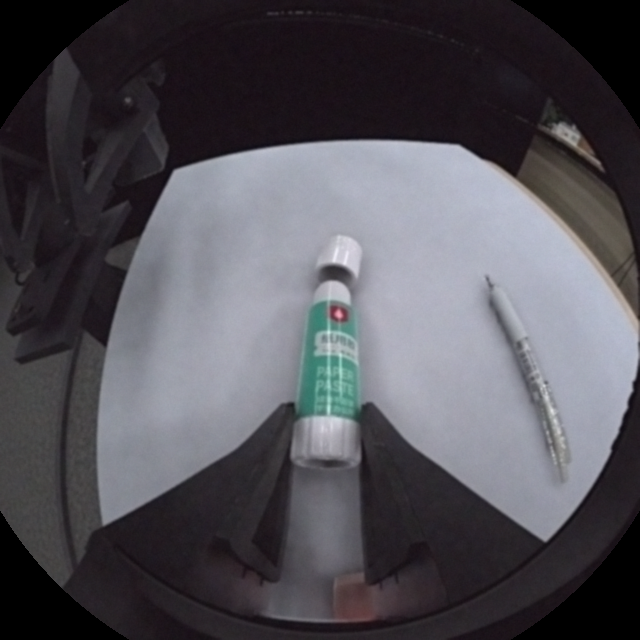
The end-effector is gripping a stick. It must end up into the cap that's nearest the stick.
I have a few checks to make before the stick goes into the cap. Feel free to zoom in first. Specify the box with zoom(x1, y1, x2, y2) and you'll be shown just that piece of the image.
zoom(260, 200, 450, 390)
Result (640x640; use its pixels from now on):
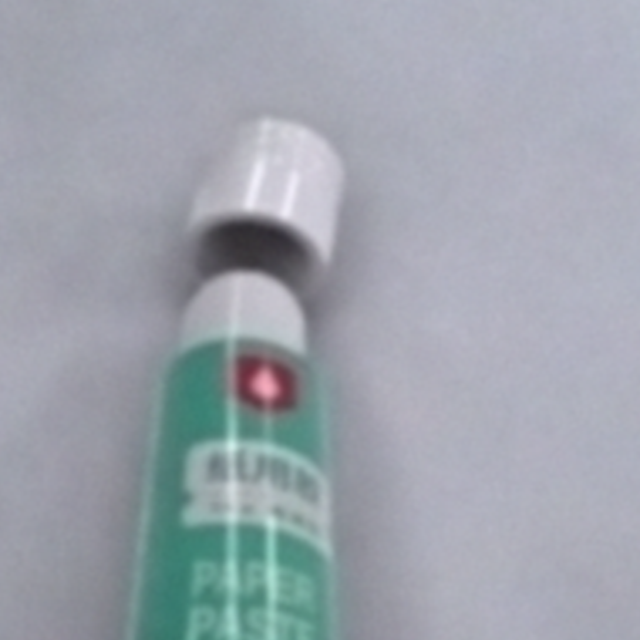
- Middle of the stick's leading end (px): (244, 313)
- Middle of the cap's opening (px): (253, 264)
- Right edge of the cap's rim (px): (312, 279)
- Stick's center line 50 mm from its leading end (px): (234, 575)
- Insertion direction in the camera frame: [0.22, -0.82, 0.54]
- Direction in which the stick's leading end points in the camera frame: [0.06, -0.73, 0.68]
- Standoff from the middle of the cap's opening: 10 mm
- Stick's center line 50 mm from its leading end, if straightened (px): (173, 594)
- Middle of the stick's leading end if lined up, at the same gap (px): (242, 308)
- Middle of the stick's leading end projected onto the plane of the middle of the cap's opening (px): (255, 268)
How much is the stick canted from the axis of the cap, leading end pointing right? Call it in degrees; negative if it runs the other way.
-7.9
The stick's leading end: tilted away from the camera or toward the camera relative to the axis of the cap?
Away
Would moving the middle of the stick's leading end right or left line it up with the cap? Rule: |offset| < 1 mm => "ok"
ok
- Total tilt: 13.2°
